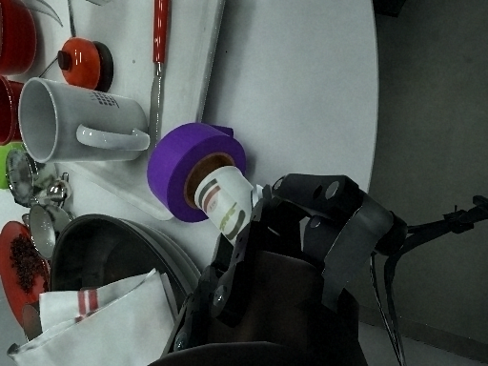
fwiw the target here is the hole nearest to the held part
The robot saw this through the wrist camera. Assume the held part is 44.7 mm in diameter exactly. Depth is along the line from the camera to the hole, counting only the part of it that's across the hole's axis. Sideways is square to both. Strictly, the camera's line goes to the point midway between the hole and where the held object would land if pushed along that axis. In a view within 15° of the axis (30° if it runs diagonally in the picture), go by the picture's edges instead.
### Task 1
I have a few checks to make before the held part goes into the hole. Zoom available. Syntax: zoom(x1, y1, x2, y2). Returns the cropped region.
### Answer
zoom(170, 130, 290, 250)
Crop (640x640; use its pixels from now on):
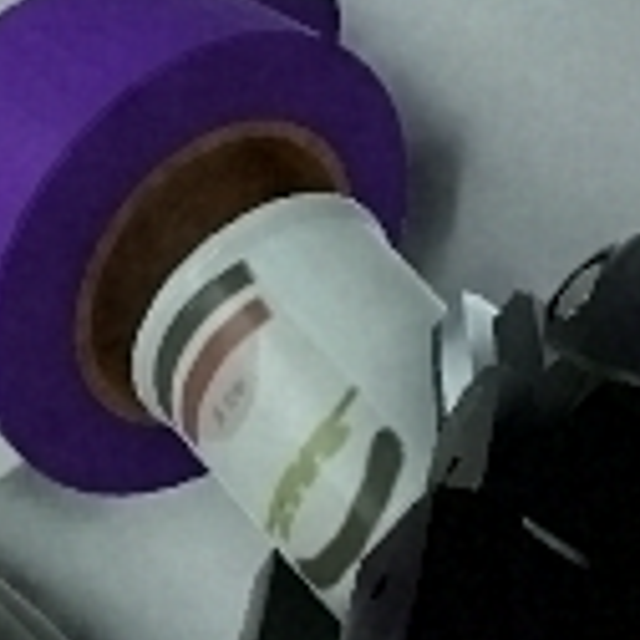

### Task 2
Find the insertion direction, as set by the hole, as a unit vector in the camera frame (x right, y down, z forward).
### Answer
[-0.69, -0.46, 0.56]

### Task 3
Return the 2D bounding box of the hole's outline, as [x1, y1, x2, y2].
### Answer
[91, 137, 340, 411]

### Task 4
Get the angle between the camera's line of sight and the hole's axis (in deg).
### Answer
49 deg

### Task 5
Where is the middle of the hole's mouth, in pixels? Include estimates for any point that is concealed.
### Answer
(224, 279)

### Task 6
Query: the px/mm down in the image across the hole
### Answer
6.4

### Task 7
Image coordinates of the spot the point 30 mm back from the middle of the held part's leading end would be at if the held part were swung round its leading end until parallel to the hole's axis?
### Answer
(393, 409)

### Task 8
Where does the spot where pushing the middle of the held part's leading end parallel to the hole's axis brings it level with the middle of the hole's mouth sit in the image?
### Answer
(225, 283)

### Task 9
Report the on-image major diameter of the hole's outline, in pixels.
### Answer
310 px

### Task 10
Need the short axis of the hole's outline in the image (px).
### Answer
204 px

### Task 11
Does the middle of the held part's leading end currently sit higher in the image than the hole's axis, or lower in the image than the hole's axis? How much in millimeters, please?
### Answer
lower, 0.5 mm

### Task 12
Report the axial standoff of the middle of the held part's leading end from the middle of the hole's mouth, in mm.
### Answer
8.5 mm

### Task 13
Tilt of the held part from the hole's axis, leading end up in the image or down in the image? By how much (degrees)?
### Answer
up, 10 deg

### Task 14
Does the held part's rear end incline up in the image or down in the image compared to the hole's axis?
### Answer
down

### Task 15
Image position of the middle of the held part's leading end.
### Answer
(259, 308)

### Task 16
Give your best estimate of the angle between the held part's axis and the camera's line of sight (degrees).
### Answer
56 deg

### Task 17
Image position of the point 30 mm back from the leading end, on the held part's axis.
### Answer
(376, 441)

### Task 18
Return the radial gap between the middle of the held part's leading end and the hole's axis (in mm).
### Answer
0.9 mm
